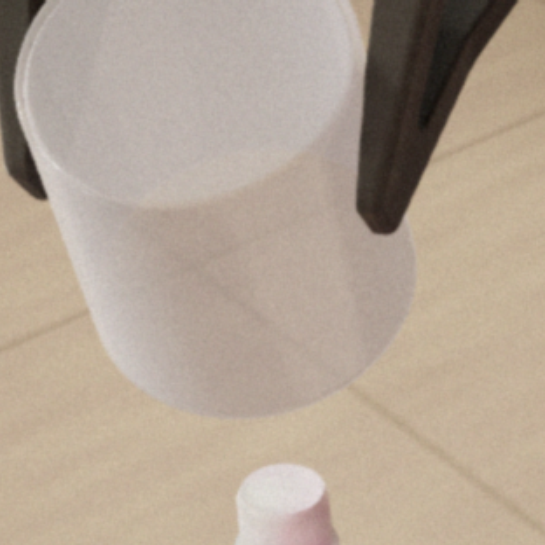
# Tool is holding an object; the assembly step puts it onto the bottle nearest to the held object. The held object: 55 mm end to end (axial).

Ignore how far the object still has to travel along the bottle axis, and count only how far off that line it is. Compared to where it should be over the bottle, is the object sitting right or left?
left

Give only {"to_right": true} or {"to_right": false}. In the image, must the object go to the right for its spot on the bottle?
{"to_right": true}

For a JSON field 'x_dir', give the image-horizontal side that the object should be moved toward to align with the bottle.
right

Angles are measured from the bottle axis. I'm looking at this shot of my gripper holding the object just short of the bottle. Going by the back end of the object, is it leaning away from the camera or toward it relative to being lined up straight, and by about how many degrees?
Toward the camera, 22°

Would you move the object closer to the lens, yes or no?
Yes

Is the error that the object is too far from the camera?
Yes

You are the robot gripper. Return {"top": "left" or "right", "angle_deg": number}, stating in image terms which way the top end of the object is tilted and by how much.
{"top": "left", "angle_deg": 7}

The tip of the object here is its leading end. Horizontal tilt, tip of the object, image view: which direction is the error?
Right
